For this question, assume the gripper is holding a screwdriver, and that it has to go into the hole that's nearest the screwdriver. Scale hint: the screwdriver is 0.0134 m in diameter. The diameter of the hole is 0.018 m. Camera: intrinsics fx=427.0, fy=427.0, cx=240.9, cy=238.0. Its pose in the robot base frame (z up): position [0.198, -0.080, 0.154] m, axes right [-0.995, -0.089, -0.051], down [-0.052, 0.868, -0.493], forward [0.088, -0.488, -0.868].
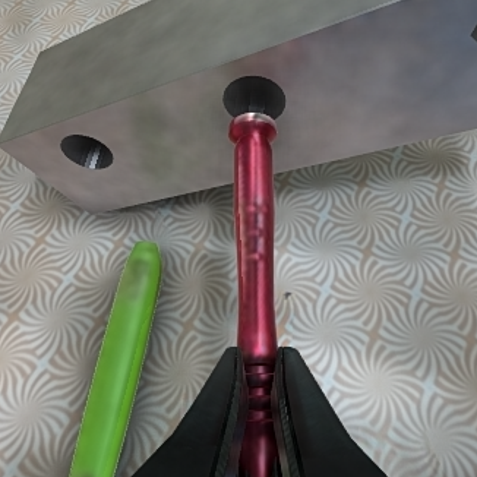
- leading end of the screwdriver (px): [252, 125]
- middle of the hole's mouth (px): [254, 101]
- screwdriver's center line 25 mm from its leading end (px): [254, 204]
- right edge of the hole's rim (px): [285, 105]
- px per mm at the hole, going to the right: 3.5
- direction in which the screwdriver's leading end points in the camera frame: [-0.01, -0.92, 0.40]
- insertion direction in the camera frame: [0.09, -0.87, 0.49]
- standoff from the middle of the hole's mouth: 7.3 mm
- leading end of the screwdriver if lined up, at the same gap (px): [252, 120]
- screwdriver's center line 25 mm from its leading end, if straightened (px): [245, 198]
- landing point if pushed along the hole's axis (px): [254, 107]
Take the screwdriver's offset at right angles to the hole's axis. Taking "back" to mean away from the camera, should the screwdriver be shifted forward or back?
forward
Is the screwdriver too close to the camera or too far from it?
Too far
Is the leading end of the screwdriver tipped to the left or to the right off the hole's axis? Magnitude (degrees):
left, 6°
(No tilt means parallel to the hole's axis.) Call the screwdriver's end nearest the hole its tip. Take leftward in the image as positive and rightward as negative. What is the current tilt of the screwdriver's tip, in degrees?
6°
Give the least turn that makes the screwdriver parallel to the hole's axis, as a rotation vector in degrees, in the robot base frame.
[6, 0, -5]
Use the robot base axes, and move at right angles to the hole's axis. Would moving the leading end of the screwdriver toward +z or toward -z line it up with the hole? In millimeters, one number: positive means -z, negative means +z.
-2.0
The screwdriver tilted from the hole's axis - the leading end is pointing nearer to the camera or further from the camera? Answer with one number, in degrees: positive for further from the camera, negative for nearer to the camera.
-6
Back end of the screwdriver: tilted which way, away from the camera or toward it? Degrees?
Away from the camera, 6°
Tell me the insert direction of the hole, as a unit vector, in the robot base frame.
[0.00, -1.00, 0.00]
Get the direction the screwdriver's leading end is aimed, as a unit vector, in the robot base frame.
[0.09, -0.99, 0.11]
